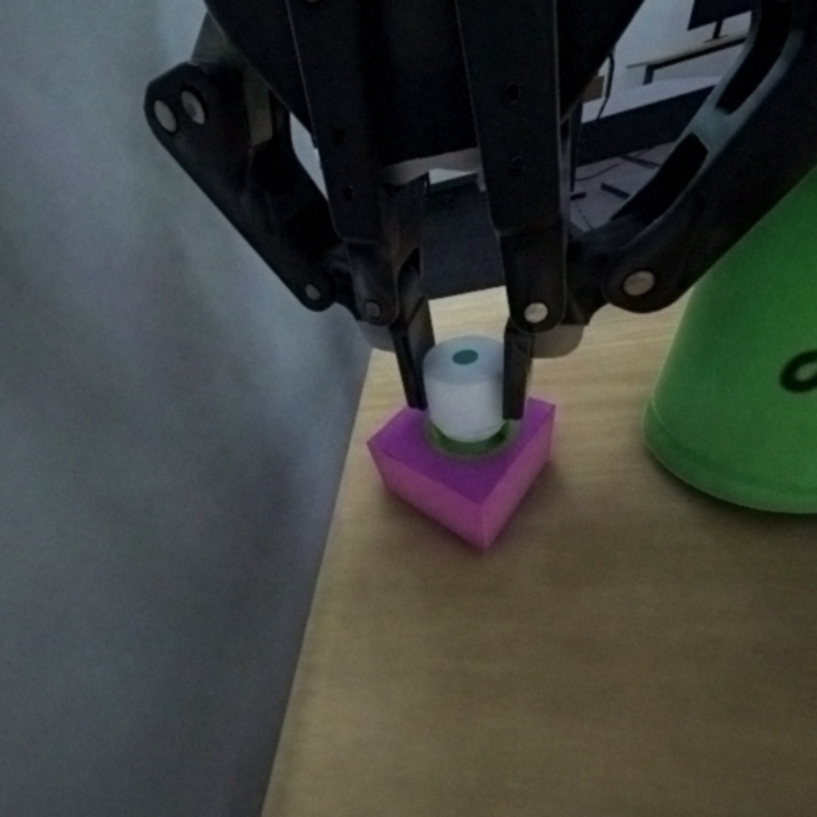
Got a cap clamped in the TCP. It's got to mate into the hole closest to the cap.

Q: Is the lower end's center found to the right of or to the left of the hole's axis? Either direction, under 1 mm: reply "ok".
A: ok
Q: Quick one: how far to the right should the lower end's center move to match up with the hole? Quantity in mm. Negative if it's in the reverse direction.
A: -0.1
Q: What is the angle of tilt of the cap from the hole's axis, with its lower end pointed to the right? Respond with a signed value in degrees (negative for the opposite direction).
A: -1
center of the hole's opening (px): (470, 422)
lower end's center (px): (469, 418)
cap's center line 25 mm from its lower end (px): (465, 366)
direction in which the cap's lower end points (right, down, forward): [0.21, 0.72, 0.66]
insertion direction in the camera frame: [0.23, 0.72, 0.66]
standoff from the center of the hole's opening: 4.9 mm
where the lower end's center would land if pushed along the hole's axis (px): (470, 426)
